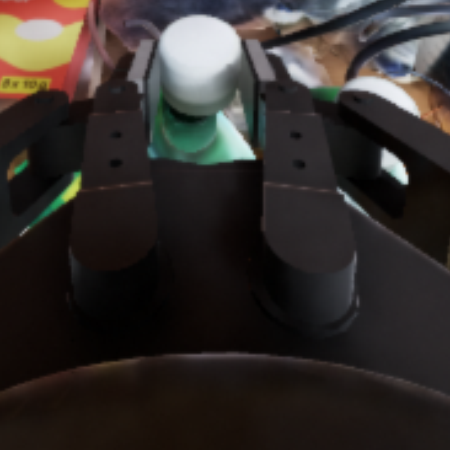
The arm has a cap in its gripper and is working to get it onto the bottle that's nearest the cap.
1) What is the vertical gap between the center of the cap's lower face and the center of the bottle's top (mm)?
2.2
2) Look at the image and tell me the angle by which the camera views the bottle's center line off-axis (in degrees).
28
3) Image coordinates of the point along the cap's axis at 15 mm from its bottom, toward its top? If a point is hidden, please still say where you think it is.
(199, 56)
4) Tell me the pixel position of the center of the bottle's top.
(189, 101)
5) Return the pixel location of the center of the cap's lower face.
(199, 82)
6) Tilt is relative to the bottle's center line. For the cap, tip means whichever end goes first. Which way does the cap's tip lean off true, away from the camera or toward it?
Toward
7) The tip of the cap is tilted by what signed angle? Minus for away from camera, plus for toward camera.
+8°
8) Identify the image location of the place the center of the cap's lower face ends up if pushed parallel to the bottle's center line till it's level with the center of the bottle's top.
(199, 85)
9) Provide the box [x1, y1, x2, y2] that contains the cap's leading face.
[160, 53, 237, 116]
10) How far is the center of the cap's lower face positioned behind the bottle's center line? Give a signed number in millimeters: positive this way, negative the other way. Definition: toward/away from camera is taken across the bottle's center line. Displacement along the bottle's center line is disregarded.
7.1
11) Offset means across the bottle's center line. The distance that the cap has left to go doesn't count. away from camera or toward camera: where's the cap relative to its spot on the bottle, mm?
away from camera, 7.1 mm
